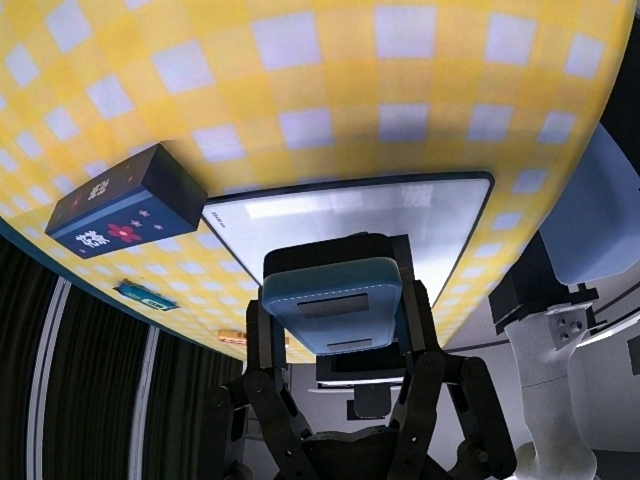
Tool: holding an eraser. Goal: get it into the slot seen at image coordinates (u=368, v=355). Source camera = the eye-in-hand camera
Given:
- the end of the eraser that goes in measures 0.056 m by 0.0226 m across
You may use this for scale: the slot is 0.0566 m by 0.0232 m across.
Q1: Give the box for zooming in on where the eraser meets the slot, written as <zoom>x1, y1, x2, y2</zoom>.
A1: <zoom>240, 210, 460, 430</zoom>
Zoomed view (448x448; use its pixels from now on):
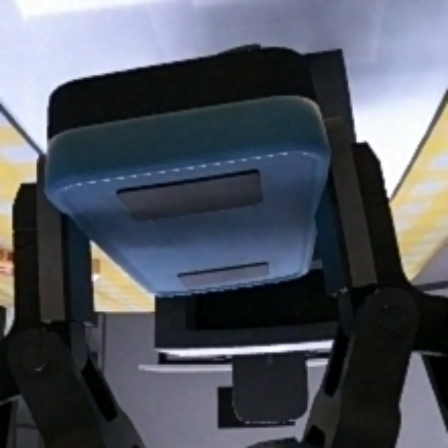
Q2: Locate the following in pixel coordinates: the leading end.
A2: [226, 259]
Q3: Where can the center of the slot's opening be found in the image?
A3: [262, 296]
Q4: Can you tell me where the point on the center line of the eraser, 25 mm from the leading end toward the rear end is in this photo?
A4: [219, 240]
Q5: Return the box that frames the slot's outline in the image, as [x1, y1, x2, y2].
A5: [185, 257, 343, 331]
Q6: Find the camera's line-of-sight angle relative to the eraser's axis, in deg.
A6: 14.9
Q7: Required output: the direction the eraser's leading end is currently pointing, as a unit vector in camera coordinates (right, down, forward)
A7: [0.18, 0.54, 0.82]
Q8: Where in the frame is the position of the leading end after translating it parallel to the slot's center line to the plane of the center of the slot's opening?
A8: [230, 263]
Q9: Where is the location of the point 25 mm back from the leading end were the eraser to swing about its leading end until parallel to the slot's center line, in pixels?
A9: [213, 243]
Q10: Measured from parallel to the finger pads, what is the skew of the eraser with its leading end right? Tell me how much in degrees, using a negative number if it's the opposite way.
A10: 4.1
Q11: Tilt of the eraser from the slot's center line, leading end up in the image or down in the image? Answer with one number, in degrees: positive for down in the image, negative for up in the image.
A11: 1.8
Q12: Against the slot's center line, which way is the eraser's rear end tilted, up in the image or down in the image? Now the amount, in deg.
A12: 1.8° up
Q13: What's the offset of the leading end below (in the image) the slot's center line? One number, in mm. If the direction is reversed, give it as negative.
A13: -13.2
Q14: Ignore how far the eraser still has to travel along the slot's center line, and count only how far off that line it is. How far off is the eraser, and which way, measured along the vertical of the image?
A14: 13.2 mm toward the top
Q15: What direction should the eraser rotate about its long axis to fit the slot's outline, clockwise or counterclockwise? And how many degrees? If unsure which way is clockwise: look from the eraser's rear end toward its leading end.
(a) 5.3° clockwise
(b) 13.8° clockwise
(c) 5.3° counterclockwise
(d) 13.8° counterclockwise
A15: a
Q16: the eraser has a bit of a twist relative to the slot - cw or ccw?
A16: ccw
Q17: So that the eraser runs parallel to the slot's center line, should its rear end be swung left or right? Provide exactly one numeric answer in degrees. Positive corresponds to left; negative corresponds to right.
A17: 4.9
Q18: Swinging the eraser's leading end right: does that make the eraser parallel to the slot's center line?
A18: yes
